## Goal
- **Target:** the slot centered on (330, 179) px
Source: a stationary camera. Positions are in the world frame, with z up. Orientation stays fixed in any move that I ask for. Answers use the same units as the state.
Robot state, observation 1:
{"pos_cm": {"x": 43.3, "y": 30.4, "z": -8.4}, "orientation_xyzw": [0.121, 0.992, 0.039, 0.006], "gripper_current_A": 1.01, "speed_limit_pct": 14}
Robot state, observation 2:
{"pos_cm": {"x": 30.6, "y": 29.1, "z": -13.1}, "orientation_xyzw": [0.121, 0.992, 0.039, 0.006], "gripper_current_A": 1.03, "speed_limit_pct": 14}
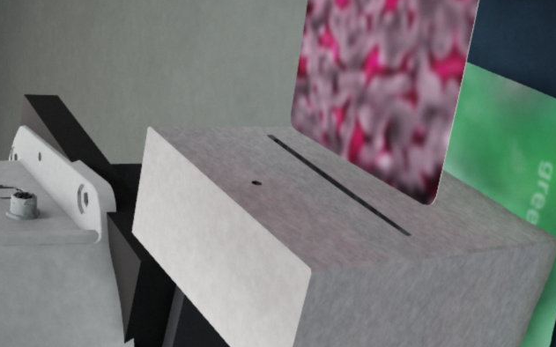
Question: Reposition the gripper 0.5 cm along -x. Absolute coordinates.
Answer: {"x": 30.1, "y": 29.1, "z": -13.1}
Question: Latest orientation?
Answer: [0.121, 0.992, 0.039, 0.006]
